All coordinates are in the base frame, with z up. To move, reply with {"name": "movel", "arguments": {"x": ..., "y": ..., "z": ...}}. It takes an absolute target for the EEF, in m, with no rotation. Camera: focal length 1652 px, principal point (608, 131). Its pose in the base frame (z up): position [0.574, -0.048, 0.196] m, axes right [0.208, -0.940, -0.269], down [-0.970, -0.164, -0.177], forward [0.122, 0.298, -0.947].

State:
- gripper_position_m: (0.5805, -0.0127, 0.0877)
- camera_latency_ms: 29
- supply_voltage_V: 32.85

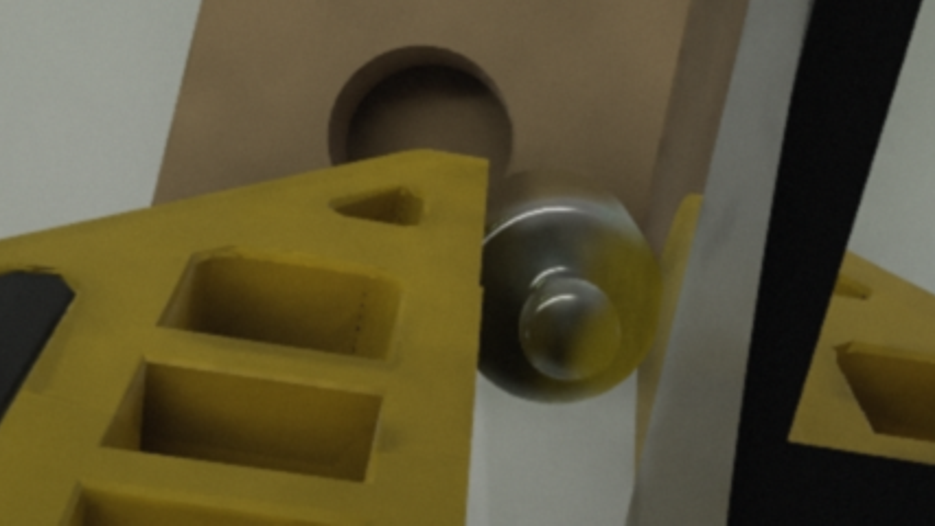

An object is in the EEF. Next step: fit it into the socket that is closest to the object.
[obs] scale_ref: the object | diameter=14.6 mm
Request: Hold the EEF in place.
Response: {"name": "movel", "arguments": {"x": 0.5805, "y": -0.0127, "z": 0.0877}}

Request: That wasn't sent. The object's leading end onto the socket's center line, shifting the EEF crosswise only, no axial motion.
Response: {"name": "movel", "arguments": {"x": 0.5884, "y": -0.0013, "z": 0.0919}}
